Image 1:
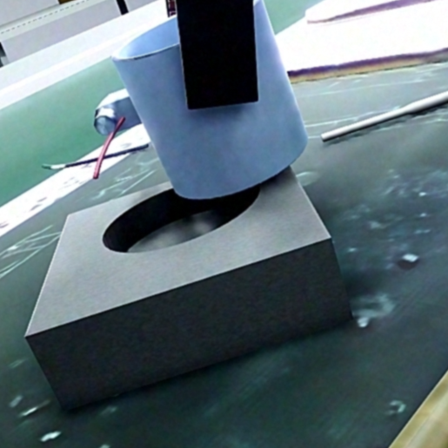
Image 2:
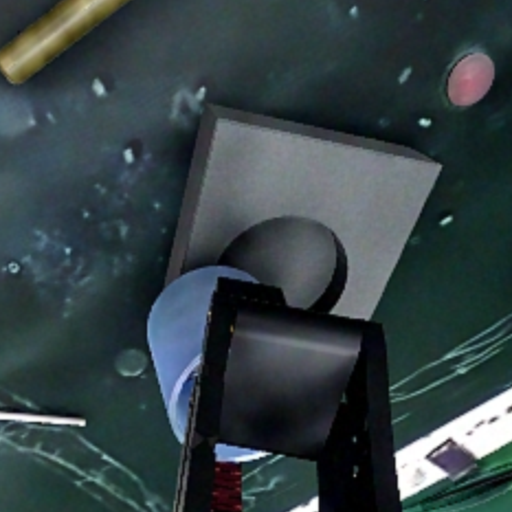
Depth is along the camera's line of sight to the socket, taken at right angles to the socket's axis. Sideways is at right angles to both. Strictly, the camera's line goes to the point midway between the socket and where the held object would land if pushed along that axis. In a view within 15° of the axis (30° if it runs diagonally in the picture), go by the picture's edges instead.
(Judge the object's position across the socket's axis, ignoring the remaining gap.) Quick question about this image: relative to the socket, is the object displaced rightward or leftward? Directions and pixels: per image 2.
It's displaced leftward.
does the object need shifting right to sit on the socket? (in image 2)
yes
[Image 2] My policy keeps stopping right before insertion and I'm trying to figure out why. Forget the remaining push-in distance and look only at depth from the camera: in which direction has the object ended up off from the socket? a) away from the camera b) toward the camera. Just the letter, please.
a
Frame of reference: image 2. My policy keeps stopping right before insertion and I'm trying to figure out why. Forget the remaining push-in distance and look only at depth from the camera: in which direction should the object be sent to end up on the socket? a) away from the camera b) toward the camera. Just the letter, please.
b
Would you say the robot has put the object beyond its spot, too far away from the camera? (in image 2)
Yes
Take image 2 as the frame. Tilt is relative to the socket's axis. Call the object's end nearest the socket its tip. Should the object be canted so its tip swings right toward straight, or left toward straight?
Right
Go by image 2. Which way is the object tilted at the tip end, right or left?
Left
